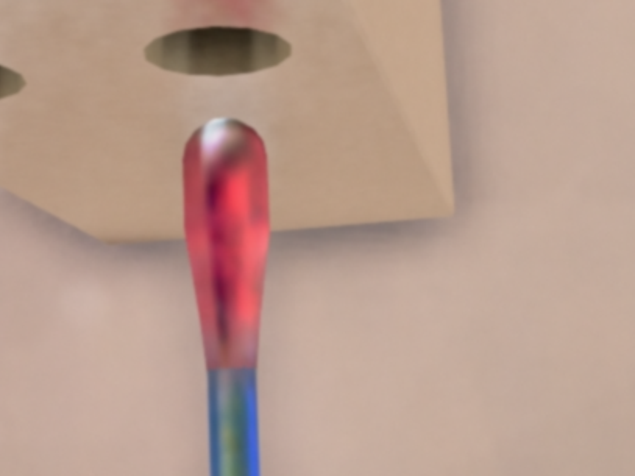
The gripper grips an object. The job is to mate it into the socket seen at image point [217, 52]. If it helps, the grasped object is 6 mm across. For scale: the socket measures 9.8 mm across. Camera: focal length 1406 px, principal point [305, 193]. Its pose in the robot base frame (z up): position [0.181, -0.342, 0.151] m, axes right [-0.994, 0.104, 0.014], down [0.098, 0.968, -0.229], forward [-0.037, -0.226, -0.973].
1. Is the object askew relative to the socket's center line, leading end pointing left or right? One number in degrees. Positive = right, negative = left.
0
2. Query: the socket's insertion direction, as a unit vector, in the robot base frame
[-0.06, -1.00, 0.00]
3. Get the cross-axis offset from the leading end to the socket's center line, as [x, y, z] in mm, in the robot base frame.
[0.0, 0.0, 8.4]
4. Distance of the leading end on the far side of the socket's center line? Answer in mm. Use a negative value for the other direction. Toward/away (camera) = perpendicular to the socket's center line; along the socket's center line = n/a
+8.4
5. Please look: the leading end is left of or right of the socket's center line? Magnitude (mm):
right, 0.3 mm
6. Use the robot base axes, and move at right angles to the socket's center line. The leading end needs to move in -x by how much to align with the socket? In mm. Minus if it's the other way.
0.0
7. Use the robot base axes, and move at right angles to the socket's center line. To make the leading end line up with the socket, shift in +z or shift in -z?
+z
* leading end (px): [223, 119]
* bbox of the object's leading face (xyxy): [188, 109, 259, 128]
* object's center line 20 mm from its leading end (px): [232, 404]
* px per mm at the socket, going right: 15.4
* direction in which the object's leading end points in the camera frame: [-0.04, -0.98, 0.22]
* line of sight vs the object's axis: 74°
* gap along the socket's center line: 2.1 mm
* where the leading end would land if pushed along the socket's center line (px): [223, 91]
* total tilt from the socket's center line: 1°
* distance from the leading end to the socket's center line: 8.4 mm
